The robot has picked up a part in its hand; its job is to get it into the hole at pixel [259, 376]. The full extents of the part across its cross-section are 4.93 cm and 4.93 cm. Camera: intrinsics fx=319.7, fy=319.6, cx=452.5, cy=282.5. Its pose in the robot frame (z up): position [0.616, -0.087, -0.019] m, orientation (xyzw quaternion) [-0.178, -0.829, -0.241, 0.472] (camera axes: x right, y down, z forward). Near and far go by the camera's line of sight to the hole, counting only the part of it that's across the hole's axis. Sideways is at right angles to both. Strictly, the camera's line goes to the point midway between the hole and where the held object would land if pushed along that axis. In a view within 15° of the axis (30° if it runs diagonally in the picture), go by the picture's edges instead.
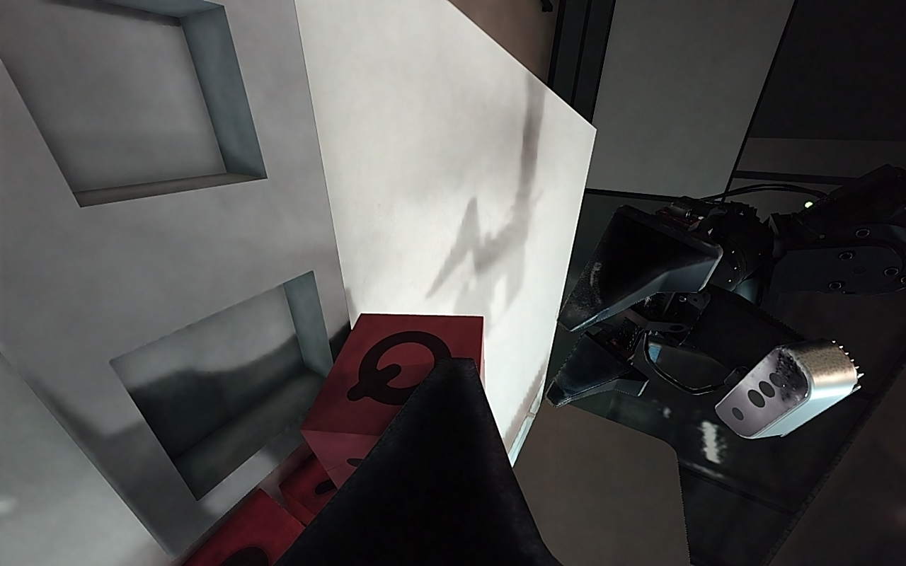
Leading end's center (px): (353, 403)
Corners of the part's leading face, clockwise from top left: (360, 312), (384, 388), (345, 502), (298, 429)
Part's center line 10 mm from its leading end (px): (378, 405)
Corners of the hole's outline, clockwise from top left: (107, 360), (313, 269), (338, 384), (197, 501)
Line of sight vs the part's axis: 67°
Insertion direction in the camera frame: [-0.87, -0.23, 0.44]
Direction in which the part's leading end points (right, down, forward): [-0.99, -0.01, 0.14]
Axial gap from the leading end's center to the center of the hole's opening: 11 mm
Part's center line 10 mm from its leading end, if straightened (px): (373, 414)
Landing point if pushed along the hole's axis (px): (332, 392)

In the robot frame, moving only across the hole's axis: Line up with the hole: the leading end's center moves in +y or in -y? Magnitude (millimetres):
30 mm -y

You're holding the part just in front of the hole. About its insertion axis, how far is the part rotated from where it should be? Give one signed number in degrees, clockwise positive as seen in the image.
-9°

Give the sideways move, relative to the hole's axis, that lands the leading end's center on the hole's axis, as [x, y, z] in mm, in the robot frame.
[18.3, -30.2, 0.0]

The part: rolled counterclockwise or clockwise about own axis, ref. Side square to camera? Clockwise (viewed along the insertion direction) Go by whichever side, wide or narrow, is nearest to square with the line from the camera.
Clockwise

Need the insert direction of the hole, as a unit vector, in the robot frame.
[0.00, 0.00, -1.00]

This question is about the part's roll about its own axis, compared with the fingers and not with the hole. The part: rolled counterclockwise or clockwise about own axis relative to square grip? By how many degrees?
1° clockwise

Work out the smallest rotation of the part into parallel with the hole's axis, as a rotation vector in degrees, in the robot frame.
[0, 23, 0]

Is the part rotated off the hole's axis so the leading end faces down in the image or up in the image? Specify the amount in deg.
21° down

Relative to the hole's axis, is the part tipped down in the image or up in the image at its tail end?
Up

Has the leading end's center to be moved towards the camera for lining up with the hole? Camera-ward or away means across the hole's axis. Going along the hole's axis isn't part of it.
Yes

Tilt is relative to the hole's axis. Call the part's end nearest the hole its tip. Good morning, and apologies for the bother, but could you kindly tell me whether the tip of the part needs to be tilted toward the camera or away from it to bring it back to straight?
Away

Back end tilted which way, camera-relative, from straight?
Away from the camera.
